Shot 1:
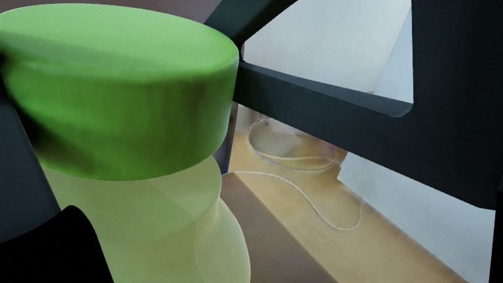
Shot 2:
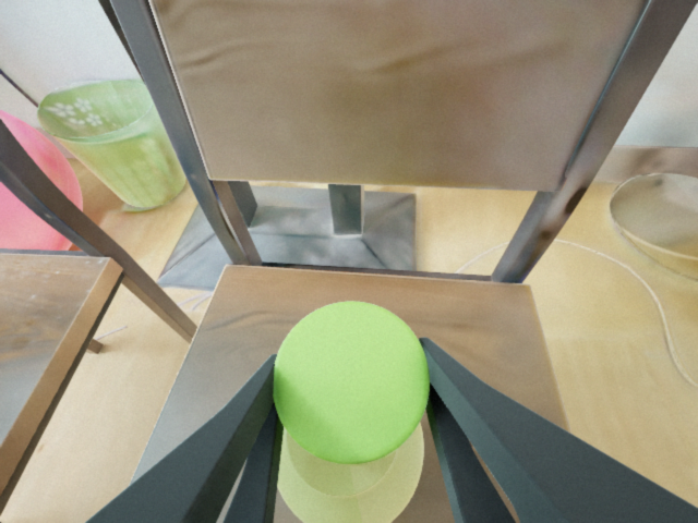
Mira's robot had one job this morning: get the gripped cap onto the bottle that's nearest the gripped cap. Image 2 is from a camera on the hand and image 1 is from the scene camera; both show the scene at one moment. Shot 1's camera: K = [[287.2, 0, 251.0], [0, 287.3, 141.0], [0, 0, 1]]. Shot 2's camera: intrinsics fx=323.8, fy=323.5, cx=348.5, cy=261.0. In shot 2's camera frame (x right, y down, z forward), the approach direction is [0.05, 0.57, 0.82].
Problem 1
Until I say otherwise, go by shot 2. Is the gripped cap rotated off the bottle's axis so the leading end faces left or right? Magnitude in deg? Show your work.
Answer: Leading end at [353, 387]
20 mm back along its center line: [350, 372]
If it were straight, that would be at [351, 370]
The difference has a component of 1.0 px left
At about 3.23 px/mm, that's 1.0 / 3.23 = 0.3 mm
Its upper end leans asin(0.3 / 20) = 1° that way, so its leading end points right
Final answer: 1° right
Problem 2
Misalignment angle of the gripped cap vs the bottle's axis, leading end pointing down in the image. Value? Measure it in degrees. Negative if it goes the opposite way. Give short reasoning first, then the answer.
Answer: Leading end at [353, 387]
20 mm back along its center line: [350, 372]
If it were straight, that would be at [351, 370]
The difference has a component of 2.0 px down in the image
At about 3.28 px/mm, that's 2.0 / 3.28 = 0.6 mm
Its upper end leans asin(0.6 / 20) = 2° that way, so its leading end points up in the image
Final answer: -2
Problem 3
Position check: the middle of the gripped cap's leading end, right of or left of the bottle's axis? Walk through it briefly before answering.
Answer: Leading end at [353, 387], bottle at [341, 425]
Gap along the axis ≈ 7.3 mm
Pushed straight on, it lands at [354, 392]
Its miss has a component of 12.2 px right
Scale that way ≈ 2.71 px/mm
Offset = 12.2 / 2.71 = 4.5 mm
Final answer: right
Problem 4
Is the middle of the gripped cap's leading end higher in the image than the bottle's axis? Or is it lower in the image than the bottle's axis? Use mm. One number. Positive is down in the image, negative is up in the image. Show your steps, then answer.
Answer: Leading end at [353, 387], bottle at [341, 425]
Gap along the axis ≈ 7.3 mm
Pushed straight on, it lands at [354, 392]
Its miss has a component of 33.4 px up in the image
Scale that way ≈ 2.92 px/mm
Offset = 33.4 / 2.92 = 11.4 mm
Final answer: -11.4
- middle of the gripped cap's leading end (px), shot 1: [133, 118]
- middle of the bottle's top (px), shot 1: [134, 171]
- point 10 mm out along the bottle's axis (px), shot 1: [133, 135]
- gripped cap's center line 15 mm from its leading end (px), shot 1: [130, 61]
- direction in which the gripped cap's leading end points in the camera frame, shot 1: [-0.19, 0.82, 0.54]
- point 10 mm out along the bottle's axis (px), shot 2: [339, 420]
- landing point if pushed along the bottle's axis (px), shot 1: [134, 142]
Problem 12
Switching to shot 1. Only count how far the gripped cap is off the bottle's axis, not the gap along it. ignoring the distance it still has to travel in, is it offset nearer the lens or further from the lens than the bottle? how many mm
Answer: further from the lens, 12.3 mm
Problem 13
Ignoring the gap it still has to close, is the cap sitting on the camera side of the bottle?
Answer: No
